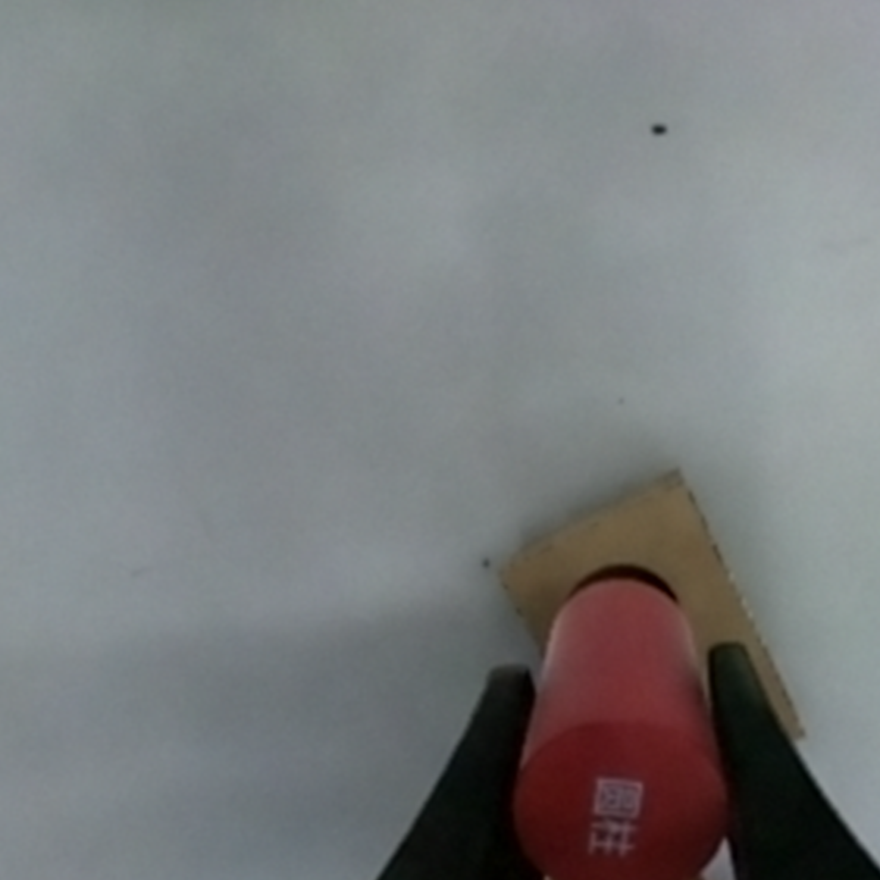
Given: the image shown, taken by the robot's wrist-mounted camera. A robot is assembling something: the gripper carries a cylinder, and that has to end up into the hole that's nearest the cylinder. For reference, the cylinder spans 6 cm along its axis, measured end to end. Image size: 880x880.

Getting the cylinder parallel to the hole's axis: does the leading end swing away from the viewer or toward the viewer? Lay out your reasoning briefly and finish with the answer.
If it were straight, the cylinder would be seen about 18° from end-on
It's seen about 23° from end-on
Its back end leans 23 - 18 = 5° away from the viewer, so its leading end points toward the viewer
Final answer: away
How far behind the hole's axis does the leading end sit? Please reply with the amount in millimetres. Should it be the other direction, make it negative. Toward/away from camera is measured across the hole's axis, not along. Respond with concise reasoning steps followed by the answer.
Leading end at (621, 644), hole at (622, 620)
Gap along the axis ≈ 35.9 mm
Pushed straight in, it lands at (628, 600)
Its miss has a component of 21.4 px toward the viewer
Scale that way ≈ 3.8 px/mm
Offset = 21.4 / 3.8 = 5.6 mm
Final answer: -5.6
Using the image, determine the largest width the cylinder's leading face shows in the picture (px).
140
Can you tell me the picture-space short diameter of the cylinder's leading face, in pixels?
127
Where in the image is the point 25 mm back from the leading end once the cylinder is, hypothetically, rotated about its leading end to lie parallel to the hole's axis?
(615, 688)
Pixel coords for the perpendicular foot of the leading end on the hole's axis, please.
(614, 669)
